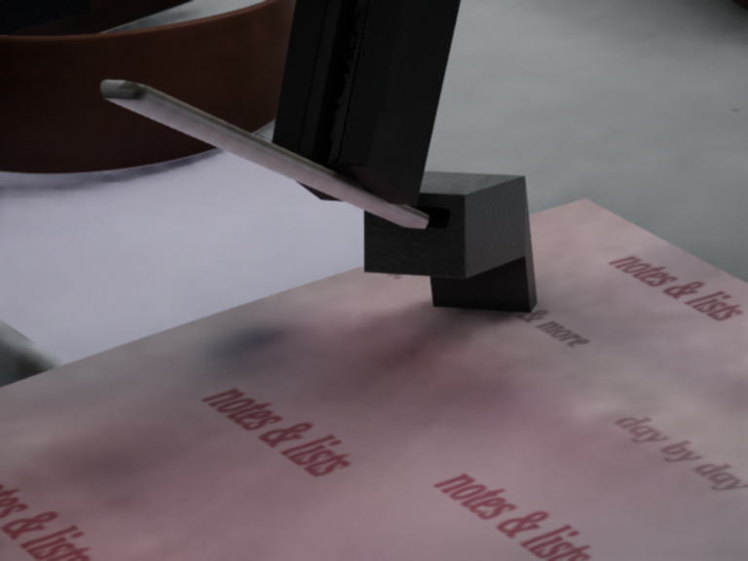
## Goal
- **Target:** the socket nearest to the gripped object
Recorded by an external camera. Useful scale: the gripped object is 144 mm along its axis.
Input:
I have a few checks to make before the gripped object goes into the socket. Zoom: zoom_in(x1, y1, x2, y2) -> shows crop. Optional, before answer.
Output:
zoom_in(340, 150, 460, 270)
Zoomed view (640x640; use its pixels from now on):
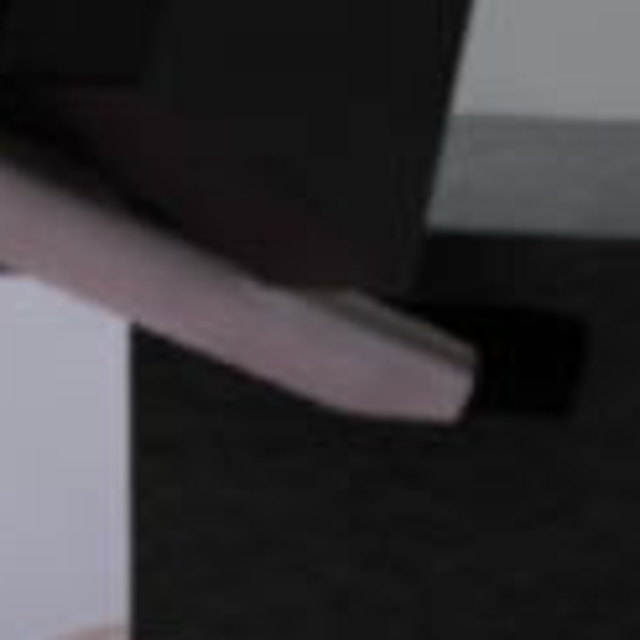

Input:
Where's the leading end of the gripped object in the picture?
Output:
(416, 382)

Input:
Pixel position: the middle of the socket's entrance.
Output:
(489, 359)

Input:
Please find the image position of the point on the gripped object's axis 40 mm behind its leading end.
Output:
(33, 213)

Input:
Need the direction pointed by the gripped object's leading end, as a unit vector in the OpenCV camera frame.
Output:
[0.40, 0.15, 0.90]

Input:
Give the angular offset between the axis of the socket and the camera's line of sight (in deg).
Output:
24°

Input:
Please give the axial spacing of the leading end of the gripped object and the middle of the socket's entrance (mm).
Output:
6 mm

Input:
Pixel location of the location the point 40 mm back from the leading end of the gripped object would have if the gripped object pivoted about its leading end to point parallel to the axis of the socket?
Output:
(26, 509)

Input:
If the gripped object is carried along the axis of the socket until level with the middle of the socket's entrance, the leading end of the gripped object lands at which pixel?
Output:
(475, 363)

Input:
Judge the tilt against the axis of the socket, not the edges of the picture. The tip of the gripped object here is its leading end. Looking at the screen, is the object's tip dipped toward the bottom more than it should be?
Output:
Yes

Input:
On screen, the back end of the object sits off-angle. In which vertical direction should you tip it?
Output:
Down

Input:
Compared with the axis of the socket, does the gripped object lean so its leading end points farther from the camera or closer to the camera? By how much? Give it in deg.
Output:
farther, 5°

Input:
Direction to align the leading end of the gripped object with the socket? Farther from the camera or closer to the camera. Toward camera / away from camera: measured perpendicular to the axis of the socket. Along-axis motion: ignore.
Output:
closer

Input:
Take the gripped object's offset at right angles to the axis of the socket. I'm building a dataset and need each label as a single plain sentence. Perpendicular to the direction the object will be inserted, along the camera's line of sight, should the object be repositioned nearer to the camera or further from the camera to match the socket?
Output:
It should be repositioned nearer to the camera.
